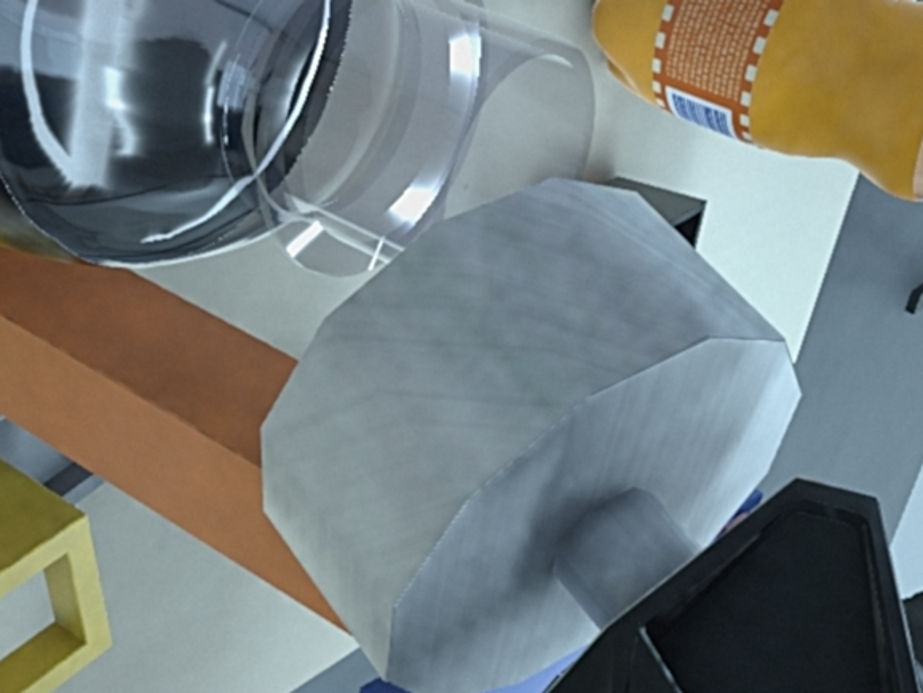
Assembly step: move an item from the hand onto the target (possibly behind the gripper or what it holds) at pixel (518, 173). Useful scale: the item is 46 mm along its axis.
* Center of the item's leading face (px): (469, 374)
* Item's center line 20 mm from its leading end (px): (619, 551)
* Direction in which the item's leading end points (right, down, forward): [-0.58, -0.69, 0.44]
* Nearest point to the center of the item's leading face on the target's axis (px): (614, 214)
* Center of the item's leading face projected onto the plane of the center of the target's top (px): (370, 324)
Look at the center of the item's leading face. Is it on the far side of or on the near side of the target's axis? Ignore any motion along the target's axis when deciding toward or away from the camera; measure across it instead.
Near side
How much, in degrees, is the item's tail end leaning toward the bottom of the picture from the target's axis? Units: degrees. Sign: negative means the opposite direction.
+19.0
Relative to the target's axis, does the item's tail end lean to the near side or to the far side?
Near side
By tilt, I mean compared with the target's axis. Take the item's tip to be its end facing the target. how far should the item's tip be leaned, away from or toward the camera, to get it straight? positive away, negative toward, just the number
-6.5°
